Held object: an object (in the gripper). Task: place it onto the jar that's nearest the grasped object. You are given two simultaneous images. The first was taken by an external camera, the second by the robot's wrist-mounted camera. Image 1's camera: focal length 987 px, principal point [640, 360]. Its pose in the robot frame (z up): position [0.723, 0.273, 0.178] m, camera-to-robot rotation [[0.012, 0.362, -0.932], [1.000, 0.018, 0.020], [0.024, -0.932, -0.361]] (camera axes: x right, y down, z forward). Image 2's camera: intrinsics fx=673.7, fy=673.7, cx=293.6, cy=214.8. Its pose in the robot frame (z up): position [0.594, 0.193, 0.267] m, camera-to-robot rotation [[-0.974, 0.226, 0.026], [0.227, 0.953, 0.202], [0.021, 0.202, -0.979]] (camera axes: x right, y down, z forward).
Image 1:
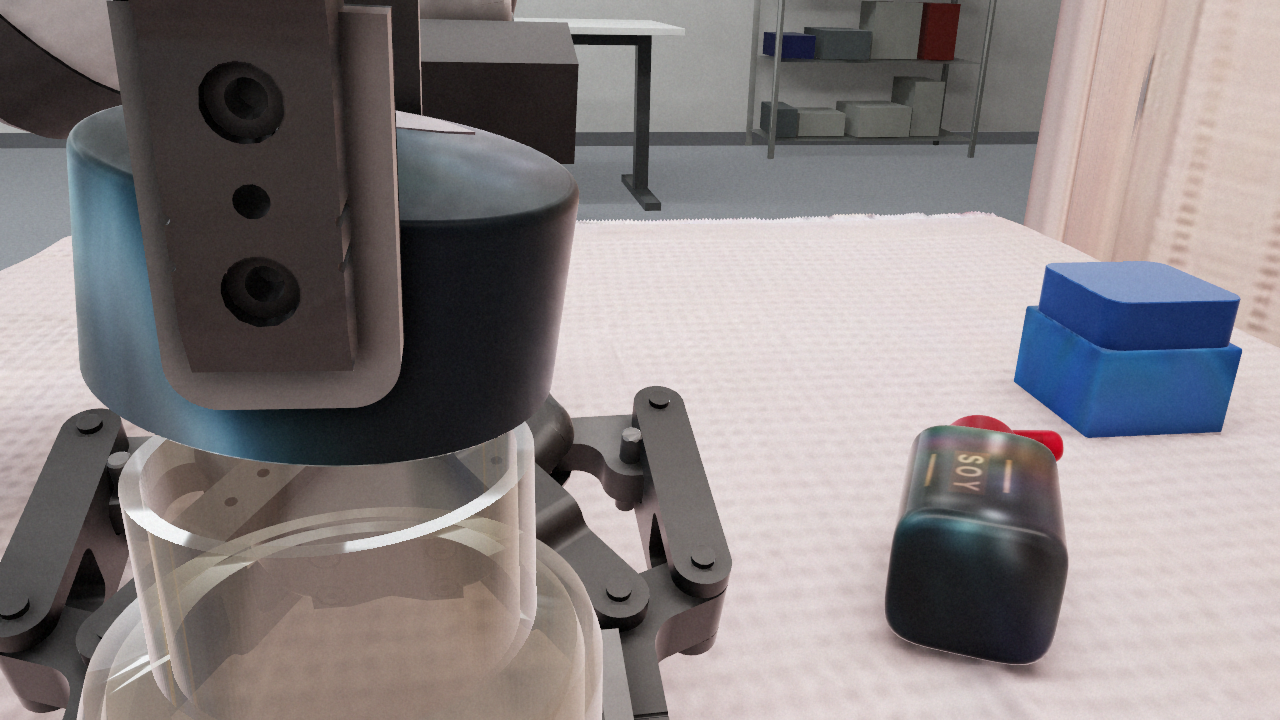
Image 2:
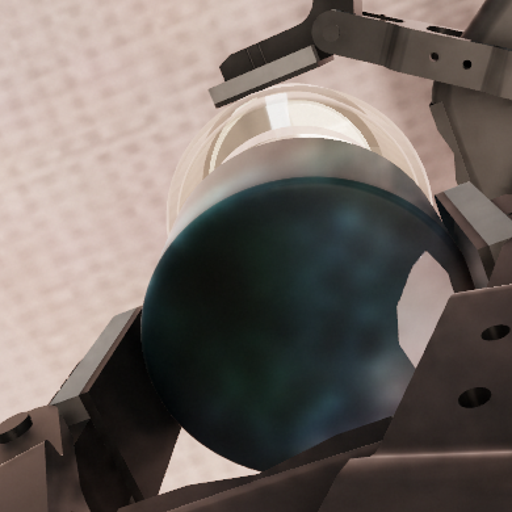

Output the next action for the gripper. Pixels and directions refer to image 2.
Tilt the object's rear end 8° closer to the camera, pivoting on its leading end. Shift the object 1 mm closer to the camera. Then guide it straight on.
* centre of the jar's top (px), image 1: [337, 450]
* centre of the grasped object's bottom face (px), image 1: [332, 354]
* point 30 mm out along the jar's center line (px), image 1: [316, 243]
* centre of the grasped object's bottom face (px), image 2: [306, 274]
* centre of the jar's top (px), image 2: [304, 252]
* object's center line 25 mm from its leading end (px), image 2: [311, 334]
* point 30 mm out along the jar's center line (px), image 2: [310, 293]
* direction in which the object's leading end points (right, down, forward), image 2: [-0.01, -0.35, 0.94]
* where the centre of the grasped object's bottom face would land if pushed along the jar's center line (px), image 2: [304, 256]
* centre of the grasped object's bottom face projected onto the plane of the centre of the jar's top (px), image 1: [341, 451]
